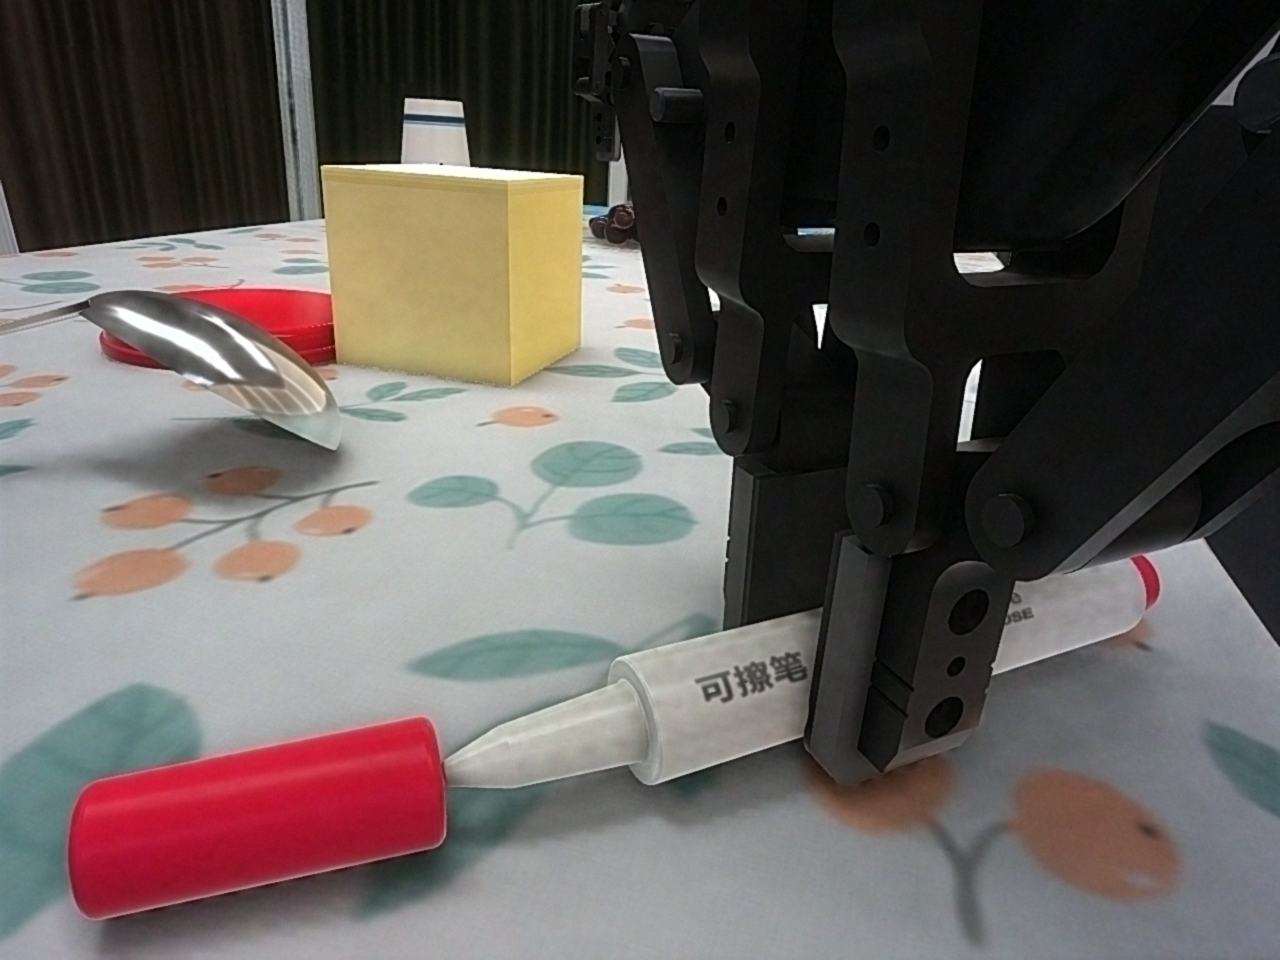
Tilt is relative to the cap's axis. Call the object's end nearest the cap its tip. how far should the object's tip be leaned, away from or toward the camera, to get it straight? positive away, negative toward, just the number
+2°
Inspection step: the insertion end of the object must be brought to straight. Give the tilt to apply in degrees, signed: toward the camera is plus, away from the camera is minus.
-2°
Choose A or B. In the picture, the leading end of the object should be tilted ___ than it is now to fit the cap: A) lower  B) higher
B
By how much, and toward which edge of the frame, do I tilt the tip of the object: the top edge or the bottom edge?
4° toward the top edge
